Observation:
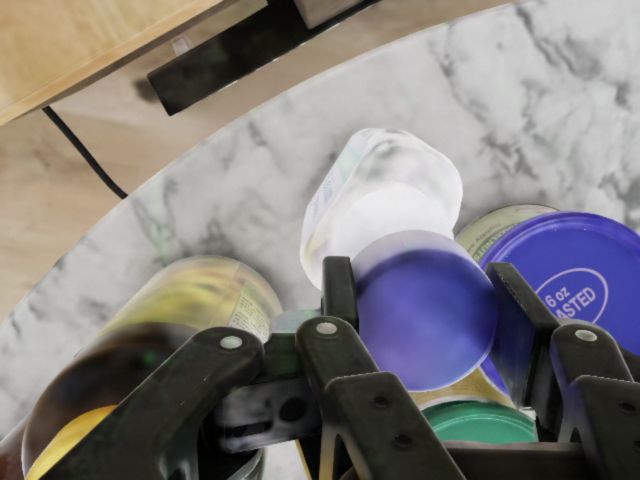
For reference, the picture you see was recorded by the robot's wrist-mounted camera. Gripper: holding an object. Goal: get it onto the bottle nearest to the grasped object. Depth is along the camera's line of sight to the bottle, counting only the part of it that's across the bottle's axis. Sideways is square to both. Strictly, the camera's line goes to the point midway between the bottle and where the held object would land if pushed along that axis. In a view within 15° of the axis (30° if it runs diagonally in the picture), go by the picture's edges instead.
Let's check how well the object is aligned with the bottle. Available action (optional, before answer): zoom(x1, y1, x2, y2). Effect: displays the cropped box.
zoom(240, 130, 540, 430)
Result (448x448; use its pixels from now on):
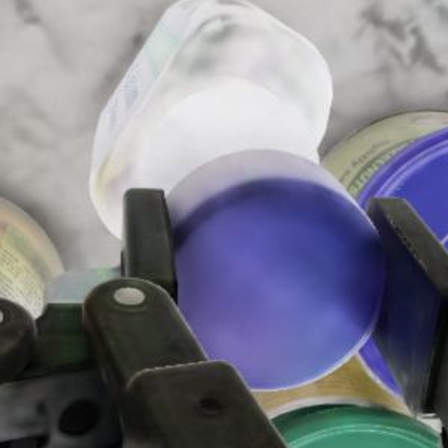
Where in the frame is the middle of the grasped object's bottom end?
(253, 249)
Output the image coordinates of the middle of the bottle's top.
(229, 175)
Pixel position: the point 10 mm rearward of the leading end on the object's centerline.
(264, 272)
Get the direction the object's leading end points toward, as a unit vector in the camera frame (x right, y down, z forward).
[-0.05, -0.31, 0.95]
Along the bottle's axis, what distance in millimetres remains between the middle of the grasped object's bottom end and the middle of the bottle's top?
Hard to tell from nearly end-on: roughly 3 to 22 mm. A side view would help.
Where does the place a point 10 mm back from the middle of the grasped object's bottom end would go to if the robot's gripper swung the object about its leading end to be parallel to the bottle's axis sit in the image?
(262, 266)
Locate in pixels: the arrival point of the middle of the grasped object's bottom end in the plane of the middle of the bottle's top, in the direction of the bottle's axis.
(241, 224)
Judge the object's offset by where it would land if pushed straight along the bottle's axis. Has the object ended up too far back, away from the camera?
Yes
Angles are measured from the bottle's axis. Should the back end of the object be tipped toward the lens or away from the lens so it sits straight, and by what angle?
Toward the lens, 7°
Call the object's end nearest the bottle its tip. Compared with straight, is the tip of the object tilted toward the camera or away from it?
The tip is tilted 7° toward the camera.
